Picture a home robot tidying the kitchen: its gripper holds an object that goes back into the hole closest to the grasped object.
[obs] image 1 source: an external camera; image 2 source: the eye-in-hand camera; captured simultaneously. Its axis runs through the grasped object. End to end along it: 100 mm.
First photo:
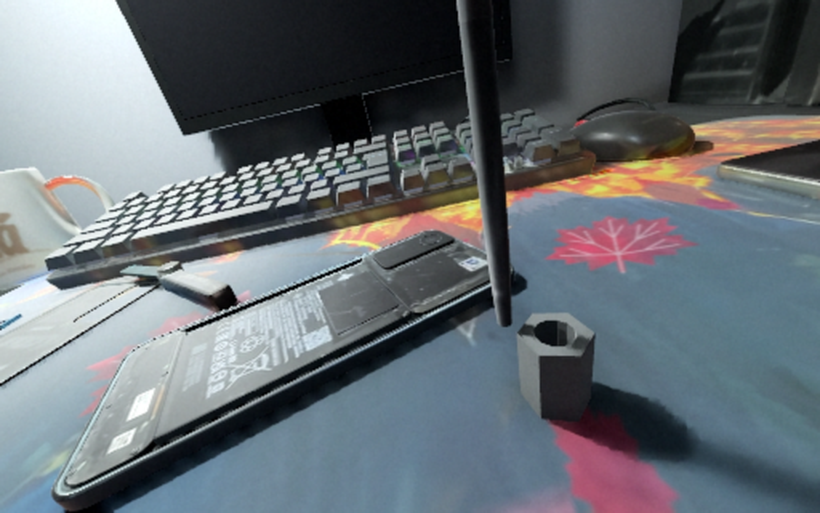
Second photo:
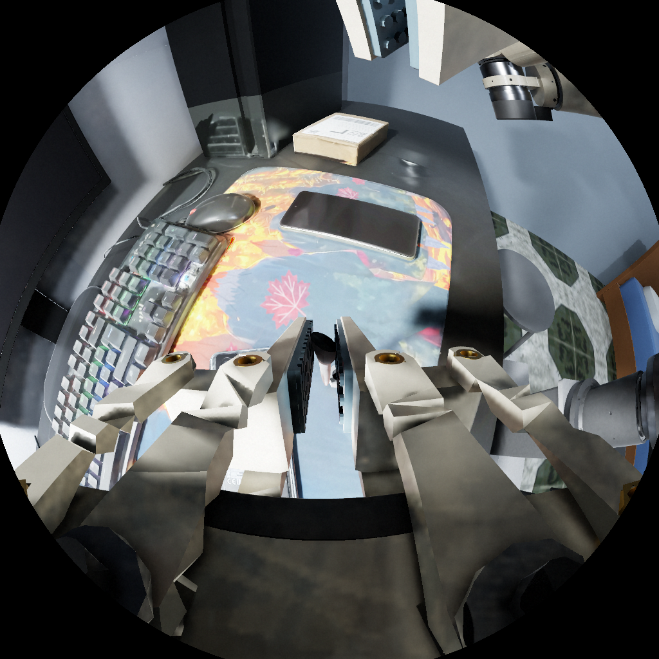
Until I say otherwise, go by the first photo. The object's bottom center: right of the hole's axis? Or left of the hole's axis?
Left

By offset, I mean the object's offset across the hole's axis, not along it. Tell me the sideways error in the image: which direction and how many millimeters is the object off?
Left, 11.3 mm

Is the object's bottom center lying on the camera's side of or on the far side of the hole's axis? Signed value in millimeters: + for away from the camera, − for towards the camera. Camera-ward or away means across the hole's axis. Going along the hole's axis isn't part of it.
2.7
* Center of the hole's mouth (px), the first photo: [554, 332]
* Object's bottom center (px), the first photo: [504, 322]
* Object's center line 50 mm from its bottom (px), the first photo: [484, 111]
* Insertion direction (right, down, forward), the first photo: [0.21, 0.88, 0.44]
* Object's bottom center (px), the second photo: [326, 383]
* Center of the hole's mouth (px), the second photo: [337, 374]
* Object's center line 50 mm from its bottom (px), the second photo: [325, 370]
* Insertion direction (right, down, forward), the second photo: [0.00, 0.38, 0.93]
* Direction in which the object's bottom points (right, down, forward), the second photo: [0.00, 0.37, 0.93]
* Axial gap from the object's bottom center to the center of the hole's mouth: 0.5 mm
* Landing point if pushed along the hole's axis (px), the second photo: [326, 383]
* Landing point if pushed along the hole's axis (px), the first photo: [504, 324]
